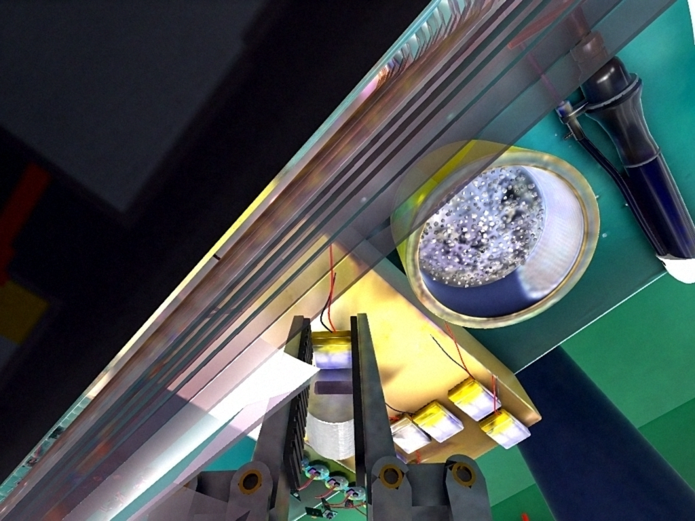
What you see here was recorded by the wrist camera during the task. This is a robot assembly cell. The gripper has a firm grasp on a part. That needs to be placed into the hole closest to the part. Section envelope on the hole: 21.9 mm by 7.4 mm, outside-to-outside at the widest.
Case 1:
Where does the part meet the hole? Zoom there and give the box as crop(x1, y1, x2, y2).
crop(250, 240, 430, 420)
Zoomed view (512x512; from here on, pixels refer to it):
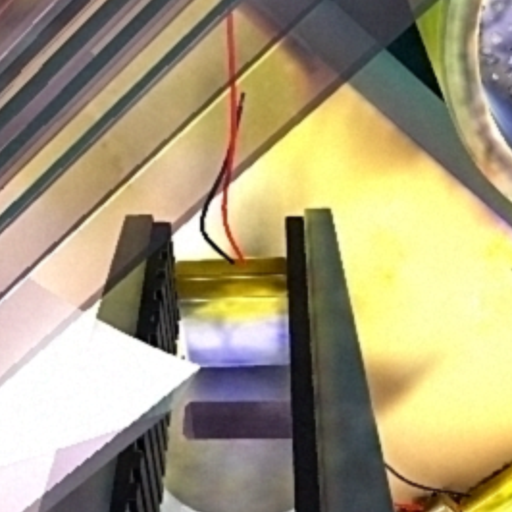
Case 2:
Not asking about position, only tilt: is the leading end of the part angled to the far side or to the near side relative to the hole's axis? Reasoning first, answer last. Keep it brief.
If it were straight, the part would be seen about 36° from end-on
It's seen about 29° from end-on
Its tail end leans 36 - 29 = 7° to the near side, so its leading end points to the far side
Answer: Far side
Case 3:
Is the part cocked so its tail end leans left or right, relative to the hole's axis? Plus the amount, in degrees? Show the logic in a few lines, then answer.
Leading end at (239, 354)
30 mm back along its center line: (230, 263)
If it were straight, that would be at (234, 244)
The difference has a component of 4.3 px left
At about 6.04 px/mm, that's 4.3 / 6.04 = 0.7 mm
Its tail end leans asin(0.7 / 30) = 1° that way, so its leading end points right
Answer: Left, 1°
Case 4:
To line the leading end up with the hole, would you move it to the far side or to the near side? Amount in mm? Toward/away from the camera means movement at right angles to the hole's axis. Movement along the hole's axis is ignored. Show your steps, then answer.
Leading end at (239, 354), hole at (245, 419)
Gap along the axis ≈ 1.8 mm
Pushed straight in, it lands at (239, 360)
Its miss has a component of 59.8 px to the far side
Scale that way ≈ 4.84 px/mm
Offset = 59.8 / 4.84 = 12.4 mm
Answer: Near side, 12.4 mm
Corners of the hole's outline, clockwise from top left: (185, 401), (306, 400), (307, 438), (182, 439)
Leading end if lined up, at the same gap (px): (245, 414)
